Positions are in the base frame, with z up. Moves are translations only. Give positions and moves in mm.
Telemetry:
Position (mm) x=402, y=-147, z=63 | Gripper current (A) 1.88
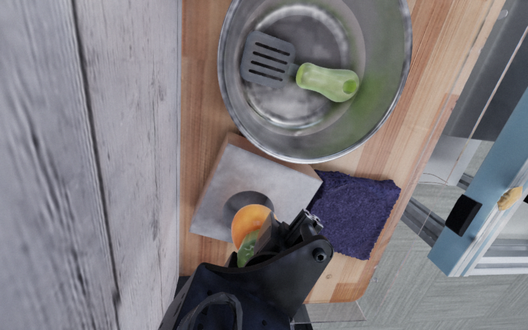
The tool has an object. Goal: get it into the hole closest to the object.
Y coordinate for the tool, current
-147
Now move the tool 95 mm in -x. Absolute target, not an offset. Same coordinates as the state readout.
x=307, y=-147, z=63
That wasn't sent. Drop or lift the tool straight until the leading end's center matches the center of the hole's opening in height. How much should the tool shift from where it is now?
x=0, y=0, z=-2
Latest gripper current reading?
1.88 A
